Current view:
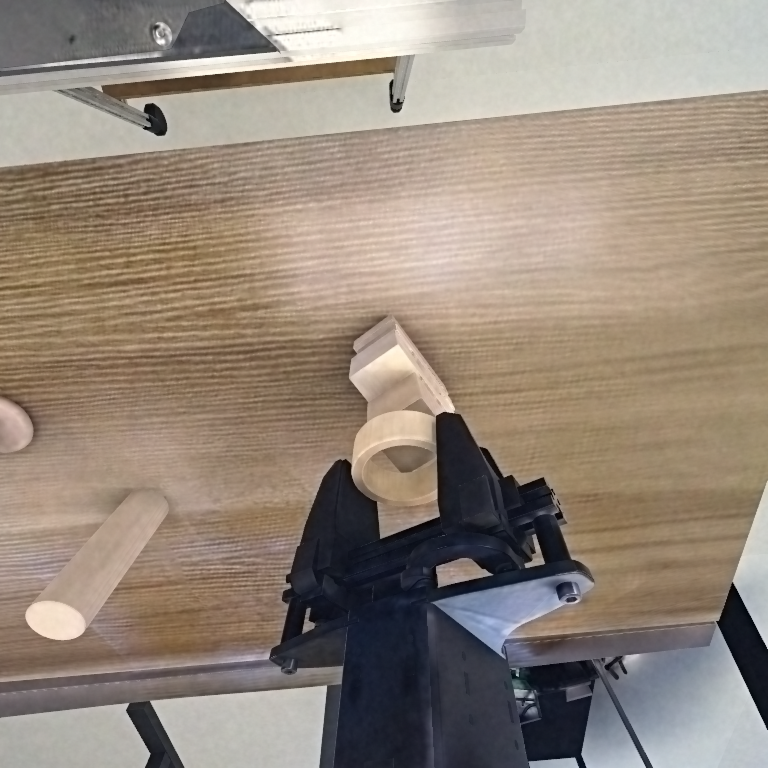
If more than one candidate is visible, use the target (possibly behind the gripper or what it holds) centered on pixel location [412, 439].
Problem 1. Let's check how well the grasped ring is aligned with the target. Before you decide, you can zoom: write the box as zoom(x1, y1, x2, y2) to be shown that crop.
zoom(300, 340, 520, 560)
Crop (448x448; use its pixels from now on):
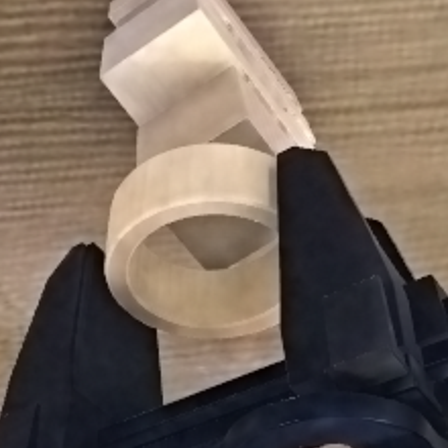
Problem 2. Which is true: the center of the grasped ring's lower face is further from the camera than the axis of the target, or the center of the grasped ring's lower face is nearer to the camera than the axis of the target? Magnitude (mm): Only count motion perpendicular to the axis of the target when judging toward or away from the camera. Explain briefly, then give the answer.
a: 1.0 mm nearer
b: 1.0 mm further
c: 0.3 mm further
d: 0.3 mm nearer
Leading end at (210, 218), target at (228, 201)
Gap along the axis ≈ 7.1 mm
Pushed straight on, it lands at (208, 200)
Its miss has a component of 4.1 px nearer to the camera
Scale that way ≈ 4.07 px/mm
Offset = 4.1 / 4.07 = 1.0 mm
Final answer: a
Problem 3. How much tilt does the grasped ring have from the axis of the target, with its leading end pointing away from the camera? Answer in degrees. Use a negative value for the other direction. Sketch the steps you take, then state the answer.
If it were straight, the grasped ring would be seen about 32° from end-on
It's seen about 47° from end-on
Its rear end leans 47 - 32 = 15° further from the camera, so its leading end points nearer to the camera
Final answer: -15
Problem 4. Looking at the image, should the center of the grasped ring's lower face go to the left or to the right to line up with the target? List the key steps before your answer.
Leading end at (210, 218), target at (228, 201)
Gap along the axis ≈ 7.1 mm
Pushed straight on, it lands at (208, 200)
Its miss has a component of 19.9 px to the left
Scale that way ≈ 4.69 px/mm
Offset = 19.9 / 4.69 = 4.2 mm
Final answer: right
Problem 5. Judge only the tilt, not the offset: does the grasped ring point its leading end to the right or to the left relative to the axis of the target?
right
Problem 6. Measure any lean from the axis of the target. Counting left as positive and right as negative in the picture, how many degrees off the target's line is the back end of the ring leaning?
5°
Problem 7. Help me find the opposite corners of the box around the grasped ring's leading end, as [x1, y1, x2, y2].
[110, 142, 311, 283]
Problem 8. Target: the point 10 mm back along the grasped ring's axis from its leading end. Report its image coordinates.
(212, 256)
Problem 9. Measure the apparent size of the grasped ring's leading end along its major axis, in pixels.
202
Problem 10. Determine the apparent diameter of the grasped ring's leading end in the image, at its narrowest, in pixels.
141
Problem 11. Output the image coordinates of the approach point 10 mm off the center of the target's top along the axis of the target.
(233, 227)
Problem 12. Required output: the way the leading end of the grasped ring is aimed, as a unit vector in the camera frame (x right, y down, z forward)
[0.02, -0.61, 0.79]
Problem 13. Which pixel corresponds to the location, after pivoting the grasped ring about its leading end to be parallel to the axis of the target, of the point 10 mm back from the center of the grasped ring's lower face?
(214, 246)
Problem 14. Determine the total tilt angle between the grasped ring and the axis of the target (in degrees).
15
